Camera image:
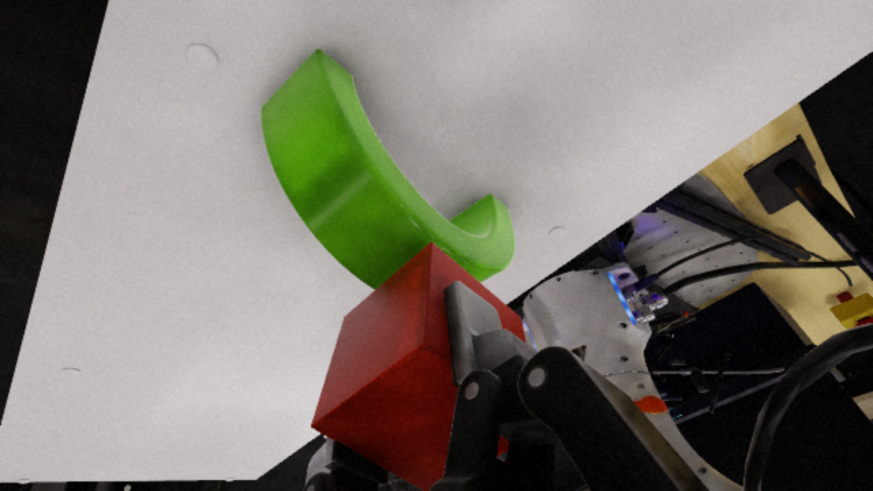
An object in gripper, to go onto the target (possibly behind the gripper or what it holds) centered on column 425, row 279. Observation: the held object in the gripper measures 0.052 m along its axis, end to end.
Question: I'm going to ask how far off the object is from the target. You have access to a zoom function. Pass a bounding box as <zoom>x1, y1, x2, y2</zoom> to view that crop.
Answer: <zoom>250, 151, 590, 491</zoom>
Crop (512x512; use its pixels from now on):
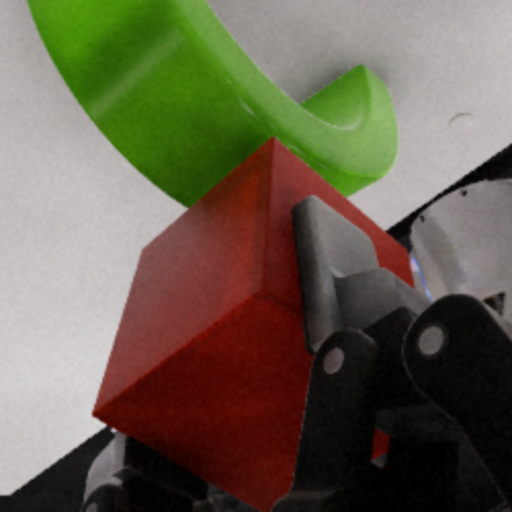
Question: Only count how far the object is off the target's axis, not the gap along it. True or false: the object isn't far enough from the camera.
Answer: True
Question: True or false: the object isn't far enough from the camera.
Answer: True
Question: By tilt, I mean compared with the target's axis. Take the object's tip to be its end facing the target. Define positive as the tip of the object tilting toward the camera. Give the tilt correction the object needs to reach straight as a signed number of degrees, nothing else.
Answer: 21
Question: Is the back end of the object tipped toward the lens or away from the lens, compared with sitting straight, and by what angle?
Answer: Toward the lens, 21°
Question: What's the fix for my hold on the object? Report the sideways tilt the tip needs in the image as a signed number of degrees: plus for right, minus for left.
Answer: -8°
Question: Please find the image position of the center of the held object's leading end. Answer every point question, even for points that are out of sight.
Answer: (274, 249)
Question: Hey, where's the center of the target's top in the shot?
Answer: (263, 193)
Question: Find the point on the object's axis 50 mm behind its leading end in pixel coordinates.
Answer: (268, 413)
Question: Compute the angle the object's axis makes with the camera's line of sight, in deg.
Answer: 41°
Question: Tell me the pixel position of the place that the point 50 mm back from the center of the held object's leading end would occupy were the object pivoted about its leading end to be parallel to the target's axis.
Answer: (310, 447)
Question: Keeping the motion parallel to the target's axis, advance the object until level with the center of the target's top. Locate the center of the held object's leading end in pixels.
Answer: (263, 189)
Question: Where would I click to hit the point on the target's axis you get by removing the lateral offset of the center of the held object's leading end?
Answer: (274, 253)
